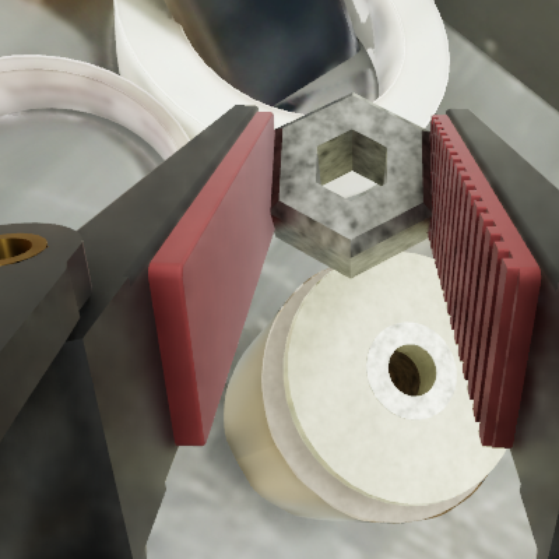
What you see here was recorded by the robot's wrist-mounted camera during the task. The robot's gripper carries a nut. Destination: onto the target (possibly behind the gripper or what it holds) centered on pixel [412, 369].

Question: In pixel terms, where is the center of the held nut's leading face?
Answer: (351, 202)

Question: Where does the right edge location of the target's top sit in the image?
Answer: (522, 378)

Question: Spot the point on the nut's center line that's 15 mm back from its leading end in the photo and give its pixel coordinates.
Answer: (351, 165)

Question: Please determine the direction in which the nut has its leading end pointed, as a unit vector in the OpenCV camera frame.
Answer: [-0.01, 0.31, 0.95]

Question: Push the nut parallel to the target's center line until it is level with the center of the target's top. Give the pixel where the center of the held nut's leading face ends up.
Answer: (305, 263)

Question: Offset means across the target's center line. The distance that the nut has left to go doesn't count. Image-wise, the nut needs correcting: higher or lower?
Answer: Lower

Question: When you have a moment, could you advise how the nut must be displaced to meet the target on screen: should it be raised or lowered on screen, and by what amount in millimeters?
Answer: Lowered, 25.8 mm

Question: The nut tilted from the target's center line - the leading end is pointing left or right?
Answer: right
